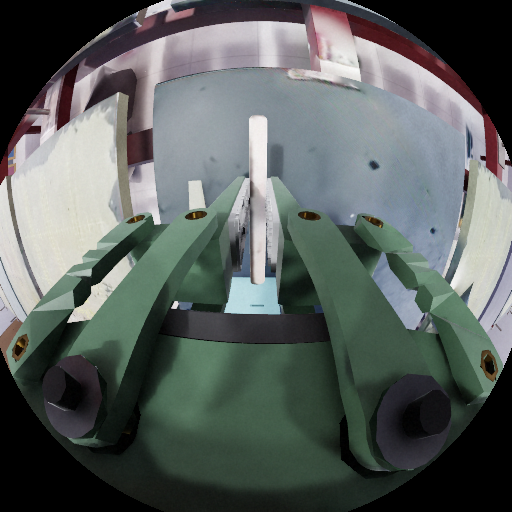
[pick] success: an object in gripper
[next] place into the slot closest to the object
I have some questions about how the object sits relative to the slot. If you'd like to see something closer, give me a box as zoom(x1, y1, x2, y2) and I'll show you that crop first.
zoom(210, 240, 310, 340)
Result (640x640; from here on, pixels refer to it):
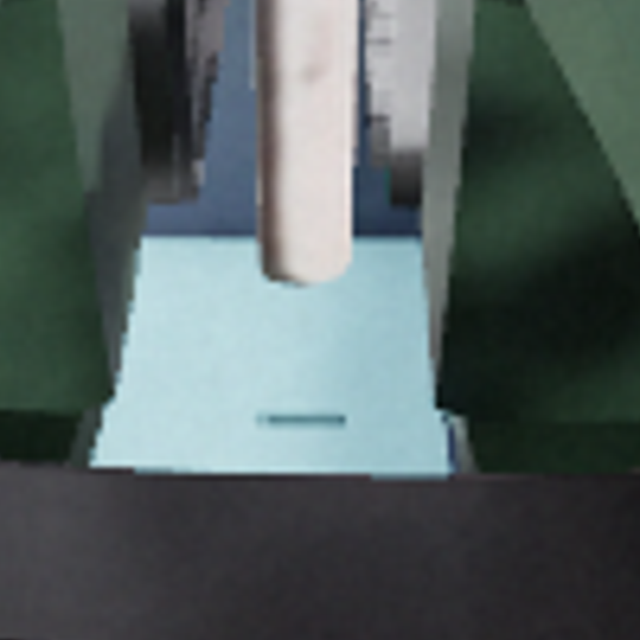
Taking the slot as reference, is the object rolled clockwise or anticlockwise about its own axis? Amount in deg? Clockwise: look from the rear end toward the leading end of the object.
Unclear from this view: probably between 8° clockwise and 21° anticlockwise. I'd look again from closer, or from another side.
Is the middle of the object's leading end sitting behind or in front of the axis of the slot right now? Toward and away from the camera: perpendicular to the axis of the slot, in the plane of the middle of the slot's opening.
In front
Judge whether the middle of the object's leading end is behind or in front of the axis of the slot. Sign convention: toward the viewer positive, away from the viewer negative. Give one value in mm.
+3.4
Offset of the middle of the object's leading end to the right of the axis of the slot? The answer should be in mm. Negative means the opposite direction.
+0.6
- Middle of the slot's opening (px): [299, 419]
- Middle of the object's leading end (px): [303, 283]
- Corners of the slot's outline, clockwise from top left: [254, 412], [345, 413], [345, 426], [253, 425]
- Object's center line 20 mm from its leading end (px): [304, 141]
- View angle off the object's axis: 56°
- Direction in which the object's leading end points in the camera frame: [0.00, 0.90, 0.43]
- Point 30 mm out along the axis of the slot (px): [298, 237]
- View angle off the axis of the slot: 50°
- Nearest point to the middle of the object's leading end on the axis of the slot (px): [299, 269]
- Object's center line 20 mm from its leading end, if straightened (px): [303, 141]
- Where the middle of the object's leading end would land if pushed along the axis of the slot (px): [304, 435]
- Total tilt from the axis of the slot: 0°
